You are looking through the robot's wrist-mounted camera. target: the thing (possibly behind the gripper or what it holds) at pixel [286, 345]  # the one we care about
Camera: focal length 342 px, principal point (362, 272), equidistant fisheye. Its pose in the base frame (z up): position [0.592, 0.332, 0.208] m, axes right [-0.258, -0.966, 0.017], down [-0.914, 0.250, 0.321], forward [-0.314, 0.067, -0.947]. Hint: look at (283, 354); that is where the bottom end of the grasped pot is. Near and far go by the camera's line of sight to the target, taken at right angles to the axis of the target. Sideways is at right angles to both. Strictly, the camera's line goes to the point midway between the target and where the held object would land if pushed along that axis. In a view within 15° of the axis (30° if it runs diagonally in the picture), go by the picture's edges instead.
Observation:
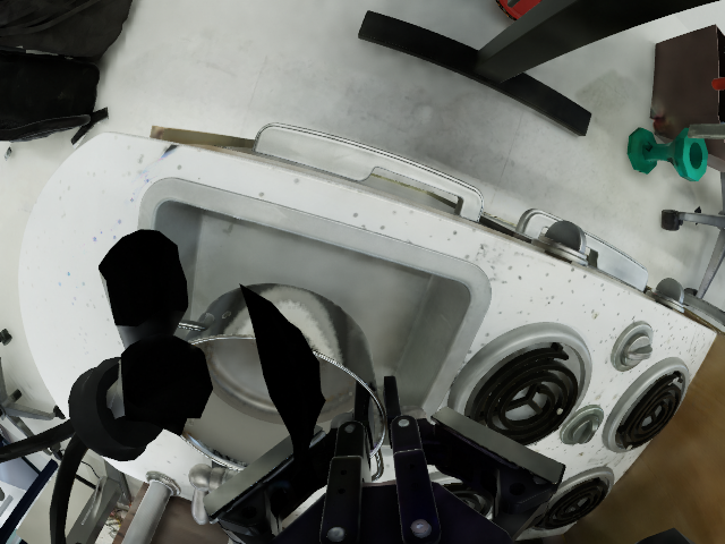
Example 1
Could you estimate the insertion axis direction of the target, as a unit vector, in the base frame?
[0.00, 0.00, -1.00]
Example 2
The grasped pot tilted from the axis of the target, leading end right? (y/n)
No
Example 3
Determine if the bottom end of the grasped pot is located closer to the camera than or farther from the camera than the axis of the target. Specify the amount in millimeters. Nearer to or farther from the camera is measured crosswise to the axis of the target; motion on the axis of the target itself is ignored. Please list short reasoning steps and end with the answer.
Leading end at (283, 354), target at (286, 345)
Gap along the axis ≈ 14.2 mm
Pushed straight in, it lands at (286, 343)
Its miss has a component of 1.5 px closer to the camera
Scale that way ≈ 1.18 px/mm
Offset = 1.5 / 1.18 = 1.3 mm
So: 1.3 mm closer
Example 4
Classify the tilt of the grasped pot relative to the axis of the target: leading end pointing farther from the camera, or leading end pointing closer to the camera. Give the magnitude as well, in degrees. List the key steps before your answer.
Leading end at (283, 354)
50 mm back along its center line: (269, 411)
If it were straight, that would be at (266, 401)
The difference has a component of 9.2 px farther from the camera
At about 1.26 px/mm, that's 9.2 / 1.26 = 7.3 mm
Its rear end leans asin(7.3 / 50) = 8° that way, so its leading end points closer to the camera
So: 8° closer
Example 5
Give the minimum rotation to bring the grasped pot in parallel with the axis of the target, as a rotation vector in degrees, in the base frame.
[2, 9, 0]
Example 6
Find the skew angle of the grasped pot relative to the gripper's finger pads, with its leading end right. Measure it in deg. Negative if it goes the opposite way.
0
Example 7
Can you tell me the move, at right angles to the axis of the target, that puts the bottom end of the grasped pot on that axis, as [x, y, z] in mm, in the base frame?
[-1.3, 0.4, 0.0]
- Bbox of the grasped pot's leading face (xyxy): [209, 286, 361, 404]
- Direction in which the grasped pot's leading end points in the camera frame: [-0.02, -0.47, 0.88]
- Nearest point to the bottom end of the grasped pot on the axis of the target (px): (283, 355)
